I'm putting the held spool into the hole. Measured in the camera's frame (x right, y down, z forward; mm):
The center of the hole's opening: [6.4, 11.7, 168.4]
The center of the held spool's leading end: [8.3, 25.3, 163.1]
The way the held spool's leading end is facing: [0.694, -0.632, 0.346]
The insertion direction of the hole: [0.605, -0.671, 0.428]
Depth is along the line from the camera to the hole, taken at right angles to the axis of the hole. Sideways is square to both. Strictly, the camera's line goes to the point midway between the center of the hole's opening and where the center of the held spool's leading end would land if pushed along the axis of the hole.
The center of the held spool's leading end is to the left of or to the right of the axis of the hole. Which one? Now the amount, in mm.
Right, 10.6 mm

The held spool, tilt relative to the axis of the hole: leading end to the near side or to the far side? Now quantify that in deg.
Near side, 4°

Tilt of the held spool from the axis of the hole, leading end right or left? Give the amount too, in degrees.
Right, 6°

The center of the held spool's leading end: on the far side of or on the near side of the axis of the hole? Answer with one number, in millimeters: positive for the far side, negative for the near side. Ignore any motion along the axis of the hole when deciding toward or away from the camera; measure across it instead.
0.2
